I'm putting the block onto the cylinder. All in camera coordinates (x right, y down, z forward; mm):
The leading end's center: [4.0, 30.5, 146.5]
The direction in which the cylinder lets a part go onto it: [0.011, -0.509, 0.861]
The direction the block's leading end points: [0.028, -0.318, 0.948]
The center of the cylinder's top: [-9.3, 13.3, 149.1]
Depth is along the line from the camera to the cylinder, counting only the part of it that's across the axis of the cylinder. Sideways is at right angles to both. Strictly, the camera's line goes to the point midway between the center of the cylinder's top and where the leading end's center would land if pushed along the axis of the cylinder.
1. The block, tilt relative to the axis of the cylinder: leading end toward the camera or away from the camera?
Away

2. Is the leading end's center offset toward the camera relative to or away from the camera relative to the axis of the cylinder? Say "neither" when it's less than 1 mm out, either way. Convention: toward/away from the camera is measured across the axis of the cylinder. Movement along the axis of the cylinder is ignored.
Away

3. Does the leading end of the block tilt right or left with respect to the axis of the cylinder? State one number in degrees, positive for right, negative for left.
1

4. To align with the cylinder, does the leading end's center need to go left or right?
Left
